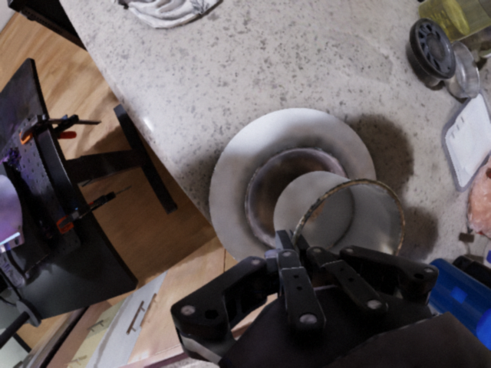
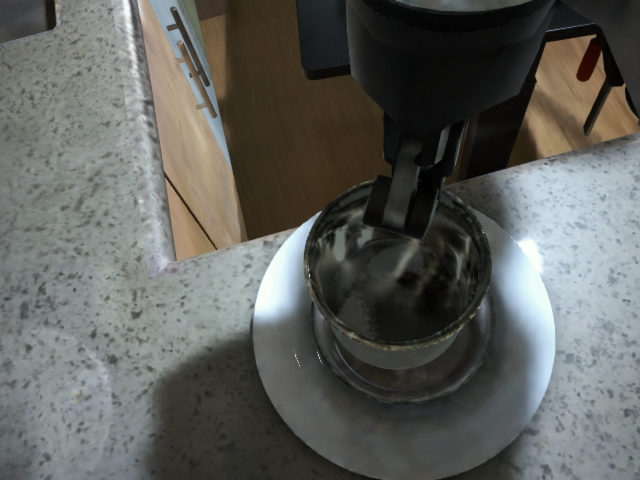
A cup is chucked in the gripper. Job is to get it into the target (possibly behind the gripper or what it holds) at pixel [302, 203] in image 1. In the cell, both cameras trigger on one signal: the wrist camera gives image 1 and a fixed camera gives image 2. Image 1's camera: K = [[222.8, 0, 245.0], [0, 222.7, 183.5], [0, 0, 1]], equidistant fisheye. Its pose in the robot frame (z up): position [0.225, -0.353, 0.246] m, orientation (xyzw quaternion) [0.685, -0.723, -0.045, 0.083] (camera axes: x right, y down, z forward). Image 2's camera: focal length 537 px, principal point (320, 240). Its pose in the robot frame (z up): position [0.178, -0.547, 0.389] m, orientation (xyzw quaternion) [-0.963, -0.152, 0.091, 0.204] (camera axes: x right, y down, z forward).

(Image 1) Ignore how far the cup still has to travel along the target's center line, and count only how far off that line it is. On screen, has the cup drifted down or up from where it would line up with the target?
Down

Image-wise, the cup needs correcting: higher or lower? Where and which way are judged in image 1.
Higher

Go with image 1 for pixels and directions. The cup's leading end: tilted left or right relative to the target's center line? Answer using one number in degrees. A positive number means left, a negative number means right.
1
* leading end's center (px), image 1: (316, 215)
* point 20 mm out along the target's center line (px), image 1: (308, 208)
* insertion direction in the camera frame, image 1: [-0.06, -0.18, 0.98]
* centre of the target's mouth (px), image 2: (401, 310)
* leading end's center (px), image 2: (394, 301)
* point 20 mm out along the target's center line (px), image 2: (401, 301)
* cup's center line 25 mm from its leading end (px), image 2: (394, 289)
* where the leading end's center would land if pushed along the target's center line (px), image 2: (393, 315)
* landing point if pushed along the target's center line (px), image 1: (306, 206)

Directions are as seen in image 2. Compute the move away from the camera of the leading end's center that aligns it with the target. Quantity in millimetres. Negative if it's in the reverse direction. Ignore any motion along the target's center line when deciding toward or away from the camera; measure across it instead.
4.1

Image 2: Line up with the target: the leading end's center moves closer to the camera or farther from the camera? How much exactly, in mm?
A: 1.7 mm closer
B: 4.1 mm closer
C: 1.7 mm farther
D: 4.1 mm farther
D
